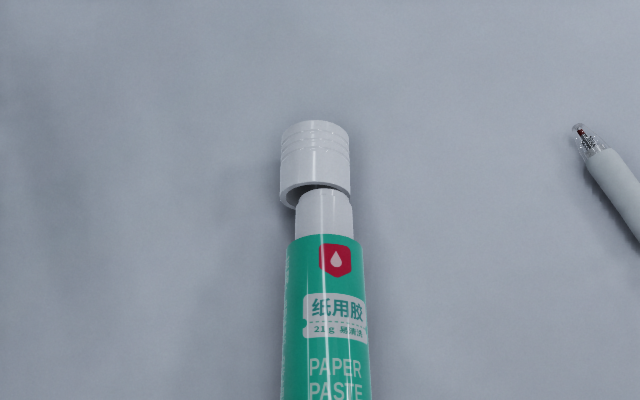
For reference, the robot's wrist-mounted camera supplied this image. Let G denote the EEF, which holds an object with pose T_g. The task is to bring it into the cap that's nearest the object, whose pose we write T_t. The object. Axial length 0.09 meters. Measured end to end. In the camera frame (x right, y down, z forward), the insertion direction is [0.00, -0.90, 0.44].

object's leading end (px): [323, 202]
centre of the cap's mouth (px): [315, 198]
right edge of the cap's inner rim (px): [344, 198]
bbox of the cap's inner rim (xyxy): [285, 184, 344, 210]
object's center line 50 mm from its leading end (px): [325, 348]
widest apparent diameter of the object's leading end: 50 px
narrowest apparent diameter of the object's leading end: 27 px
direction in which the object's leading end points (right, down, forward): [-0.01, -0.84, 0.54]
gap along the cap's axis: 0.3 cm
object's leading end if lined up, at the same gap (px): [315, 204]
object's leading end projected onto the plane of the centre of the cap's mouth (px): [323, 195]

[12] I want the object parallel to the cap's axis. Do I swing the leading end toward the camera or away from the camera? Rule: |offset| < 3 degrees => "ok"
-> toward

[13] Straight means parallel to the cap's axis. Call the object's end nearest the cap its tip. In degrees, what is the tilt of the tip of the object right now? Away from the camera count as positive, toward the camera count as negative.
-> +7°
